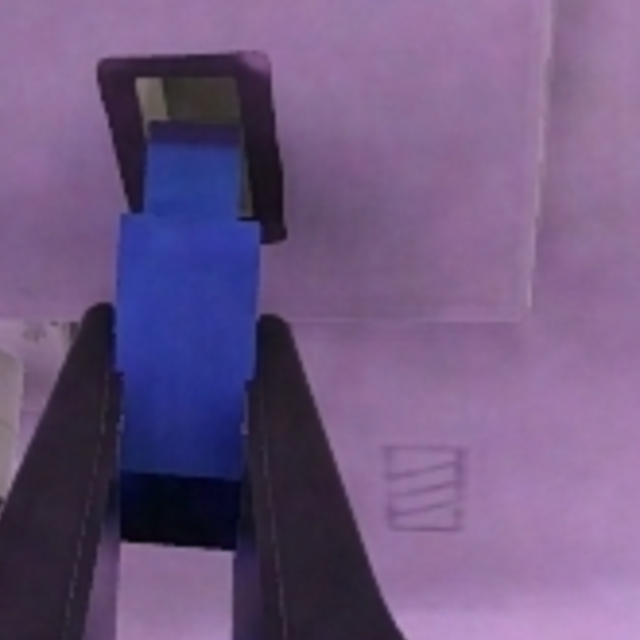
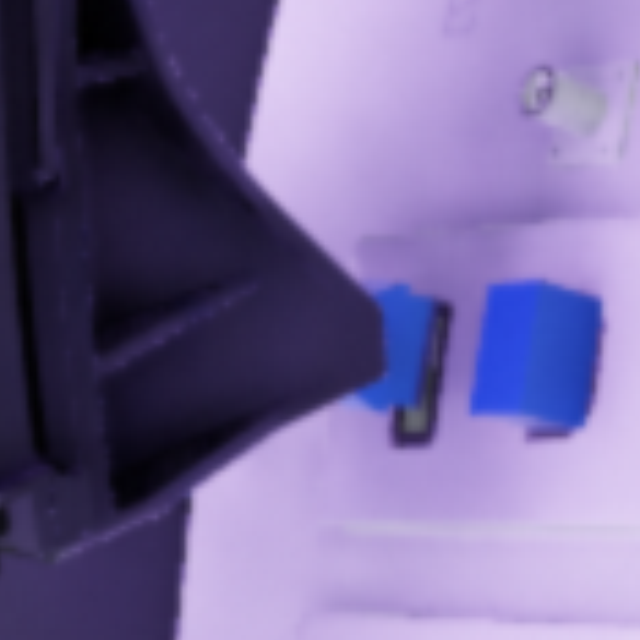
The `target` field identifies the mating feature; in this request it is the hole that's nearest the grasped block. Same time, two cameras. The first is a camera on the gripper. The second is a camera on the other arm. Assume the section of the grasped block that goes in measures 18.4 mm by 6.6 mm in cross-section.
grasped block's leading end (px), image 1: (191, 200)
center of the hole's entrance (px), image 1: (196, 156)
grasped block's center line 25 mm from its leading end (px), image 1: (176, 497)
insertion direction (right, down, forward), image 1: [0.12, -0.76, 0.64]
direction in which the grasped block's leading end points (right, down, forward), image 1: [0.12, -0.72, 0.68]
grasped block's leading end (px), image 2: (419, 352)
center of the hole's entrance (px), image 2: (420, 374)
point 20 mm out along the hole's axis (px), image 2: (340, 356)
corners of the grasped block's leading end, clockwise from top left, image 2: (417, 296), (441, 299), (421, 409), (398, 405)
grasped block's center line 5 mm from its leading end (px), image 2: (399, 349)
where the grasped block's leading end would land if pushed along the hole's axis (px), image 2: (425, 353)
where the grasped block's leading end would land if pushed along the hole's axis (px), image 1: (192, 182)
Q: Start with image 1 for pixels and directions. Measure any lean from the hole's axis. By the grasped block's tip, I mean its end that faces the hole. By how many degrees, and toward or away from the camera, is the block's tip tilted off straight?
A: 4 degrees, away from the camera.
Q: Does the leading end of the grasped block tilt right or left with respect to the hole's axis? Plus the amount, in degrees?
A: 0 degrees
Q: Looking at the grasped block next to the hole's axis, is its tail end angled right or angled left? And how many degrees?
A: 0 degrees
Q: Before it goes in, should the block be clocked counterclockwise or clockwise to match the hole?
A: counterclockwise
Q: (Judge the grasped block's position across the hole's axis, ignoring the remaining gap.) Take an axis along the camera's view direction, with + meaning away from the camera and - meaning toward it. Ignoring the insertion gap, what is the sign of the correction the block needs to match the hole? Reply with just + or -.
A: -
